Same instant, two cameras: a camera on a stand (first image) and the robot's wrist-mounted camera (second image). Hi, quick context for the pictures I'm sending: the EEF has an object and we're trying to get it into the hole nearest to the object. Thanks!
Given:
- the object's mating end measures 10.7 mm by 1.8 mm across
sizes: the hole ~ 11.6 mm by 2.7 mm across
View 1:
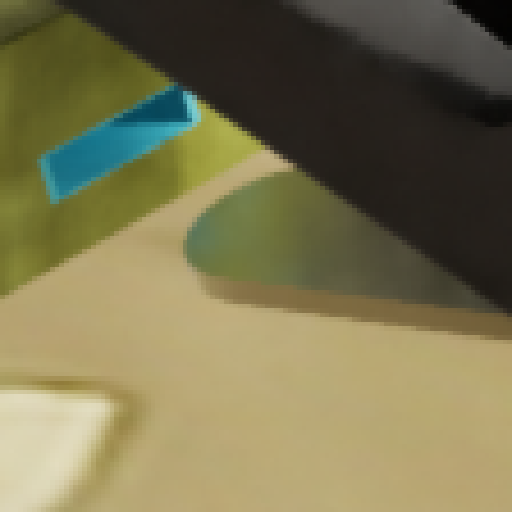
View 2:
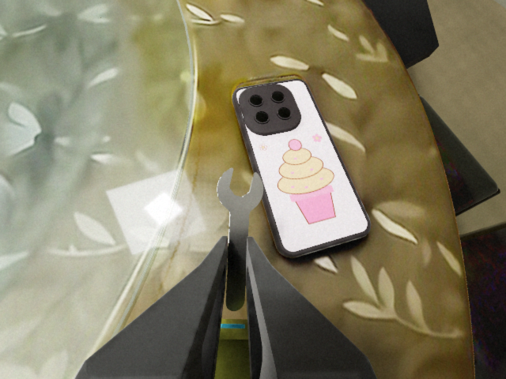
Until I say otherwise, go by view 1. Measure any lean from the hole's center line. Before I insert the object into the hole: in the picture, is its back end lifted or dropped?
Dropped
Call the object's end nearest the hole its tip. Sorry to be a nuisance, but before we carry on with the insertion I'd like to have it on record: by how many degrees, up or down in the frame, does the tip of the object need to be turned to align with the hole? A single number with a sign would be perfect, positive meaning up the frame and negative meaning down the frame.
-3.9°
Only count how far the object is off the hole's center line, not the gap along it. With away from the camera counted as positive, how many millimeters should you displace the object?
-1.6 mm
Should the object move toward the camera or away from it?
toward
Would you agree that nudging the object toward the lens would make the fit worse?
No
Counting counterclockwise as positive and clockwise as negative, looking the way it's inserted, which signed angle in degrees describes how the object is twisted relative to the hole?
13.8°
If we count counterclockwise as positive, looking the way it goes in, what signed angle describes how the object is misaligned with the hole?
13.8°
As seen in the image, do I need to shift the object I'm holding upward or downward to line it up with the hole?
upward
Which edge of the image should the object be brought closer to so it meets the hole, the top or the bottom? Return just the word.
top
